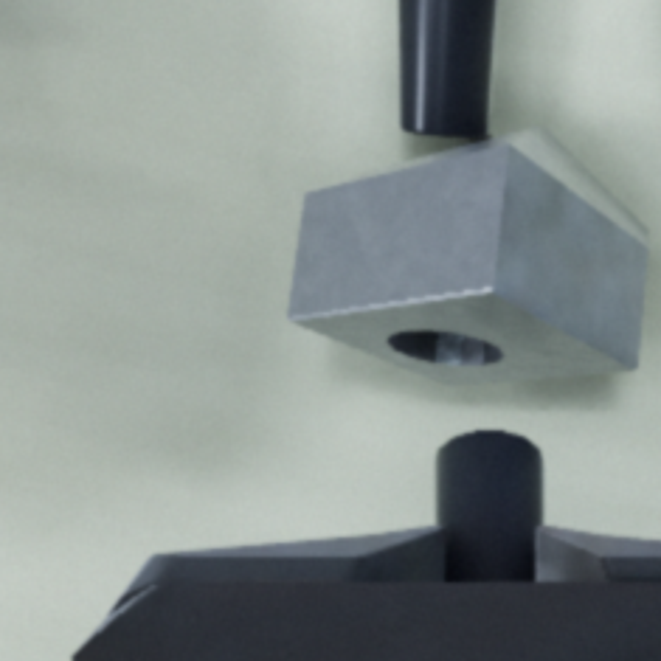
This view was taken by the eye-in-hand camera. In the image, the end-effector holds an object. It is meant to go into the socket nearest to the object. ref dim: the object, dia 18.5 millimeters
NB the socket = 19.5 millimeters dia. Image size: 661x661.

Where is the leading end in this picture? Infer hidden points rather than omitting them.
[489, 460]
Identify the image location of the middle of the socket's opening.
[445, 348]
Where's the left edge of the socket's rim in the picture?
[386, 341]
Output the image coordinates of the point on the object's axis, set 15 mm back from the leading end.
[489, 538]
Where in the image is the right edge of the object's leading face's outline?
[544, 462]
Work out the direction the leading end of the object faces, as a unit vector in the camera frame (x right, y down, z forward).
[-0.05, -0.84, 0.54]
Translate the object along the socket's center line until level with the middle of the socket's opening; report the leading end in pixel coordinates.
[499, 362]
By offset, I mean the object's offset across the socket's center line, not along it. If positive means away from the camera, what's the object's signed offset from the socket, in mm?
+4 mm
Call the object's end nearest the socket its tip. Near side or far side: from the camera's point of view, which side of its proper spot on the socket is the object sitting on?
Far side
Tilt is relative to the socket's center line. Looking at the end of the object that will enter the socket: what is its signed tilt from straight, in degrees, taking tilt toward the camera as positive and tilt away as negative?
-24°
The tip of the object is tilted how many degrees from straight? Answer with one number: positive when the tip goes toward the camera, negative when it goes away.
-24°
